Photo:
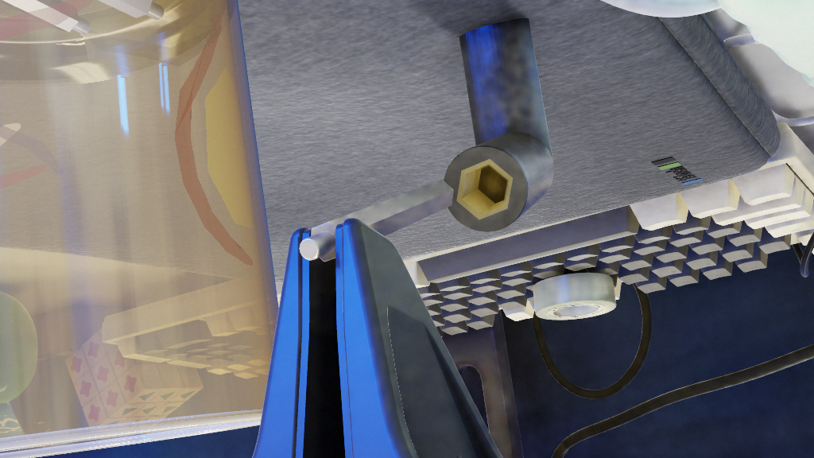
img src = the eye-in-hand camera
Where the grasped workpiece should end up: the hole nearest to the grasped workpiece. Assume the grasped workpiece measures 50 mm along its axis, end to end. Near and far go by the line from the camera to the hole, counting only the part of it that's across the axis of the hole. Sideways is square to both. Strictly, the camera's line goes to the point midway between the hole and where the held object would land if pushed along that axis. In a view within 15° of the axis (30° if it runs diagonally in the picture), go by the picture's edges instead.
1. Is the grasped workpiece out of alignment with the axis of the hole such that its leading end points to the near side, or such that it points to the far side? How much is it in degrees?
near side, 3°
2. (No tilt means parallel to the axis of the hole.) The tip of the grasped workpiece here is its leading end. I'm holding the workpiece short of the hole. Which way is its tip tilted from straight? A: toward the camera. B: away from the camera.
A
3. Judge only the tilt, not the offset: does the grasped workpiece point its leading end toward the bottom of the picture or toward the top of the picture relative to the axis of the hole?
down
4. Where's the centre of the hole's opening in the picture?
(484,189)
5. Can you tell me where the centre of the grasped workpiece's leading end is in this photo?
(440,194)
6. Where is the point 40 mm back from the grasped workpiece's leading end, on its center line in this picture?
(341,236)
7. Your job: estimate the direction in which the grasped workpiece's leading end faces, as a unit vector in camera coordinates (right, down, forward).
[0.36, -0.17, 0.92]
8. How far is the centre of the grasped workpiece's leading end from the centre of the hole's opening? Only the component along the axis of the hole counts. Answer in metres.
0.0263 m
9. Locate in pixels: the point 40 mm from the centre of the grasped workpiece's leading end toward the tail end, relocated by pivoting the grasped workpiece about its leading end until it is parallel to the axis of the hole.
(359,238)
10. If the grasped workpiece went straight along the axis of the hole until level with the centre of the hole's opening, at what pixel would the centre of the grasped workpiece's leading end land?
(475,175)
